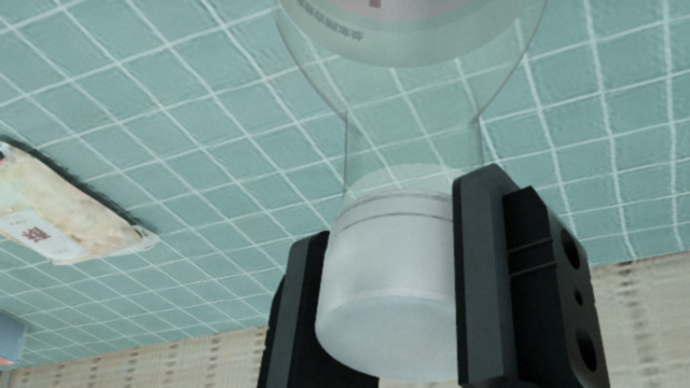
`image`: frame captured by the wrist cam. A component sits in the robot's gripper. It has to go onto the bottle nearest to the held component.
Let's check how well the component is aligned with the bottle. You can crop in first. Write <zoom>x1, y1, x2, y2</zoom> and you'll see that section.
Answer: <zoom>280, 80, 580, 380</zoom>
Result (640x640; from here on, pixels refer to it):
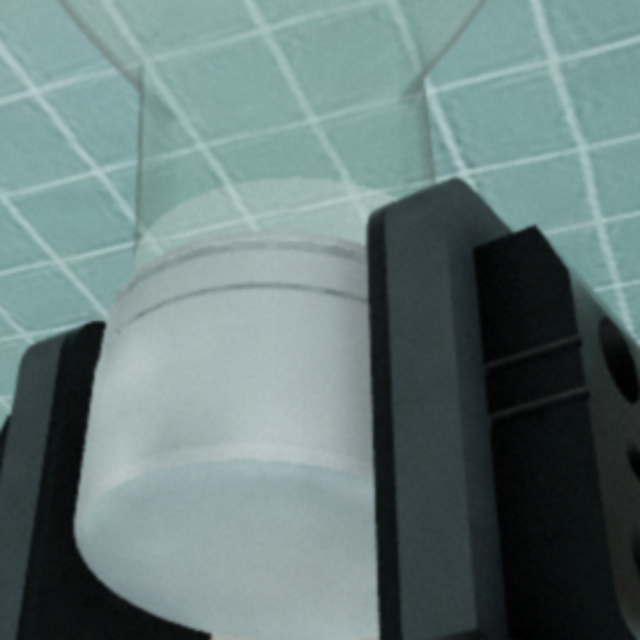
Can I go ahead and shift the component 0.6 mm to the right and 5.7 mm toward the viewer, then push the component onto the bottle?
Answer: No. Swing the component's tail end 4° to the right and 6° away from the viewer, pivoting on its leading end. Then make that move, and slide it straight on.
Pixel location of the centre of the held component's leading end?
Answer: [283, 343]
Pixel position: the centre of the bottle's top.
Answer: [287, 268]
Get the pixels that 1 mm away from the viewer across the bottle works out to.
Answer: 6.3
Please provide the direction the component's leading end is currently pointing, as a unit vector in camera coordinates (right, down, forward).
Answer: [0.12, -0.77, 0.63]
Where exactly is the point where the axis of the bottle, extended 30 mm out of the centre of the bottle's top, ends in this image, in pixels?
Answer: [300, 615]
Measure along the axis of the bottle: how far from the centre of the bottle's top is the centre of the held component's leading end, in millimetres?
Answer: 4.2 mm
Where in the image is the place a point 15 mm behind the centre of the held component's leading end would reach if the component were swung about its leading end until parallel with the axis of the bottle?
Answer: [288, 506]
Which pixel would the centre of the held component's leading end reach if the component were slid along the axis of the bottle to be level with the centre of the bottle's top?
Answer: [281, 302]
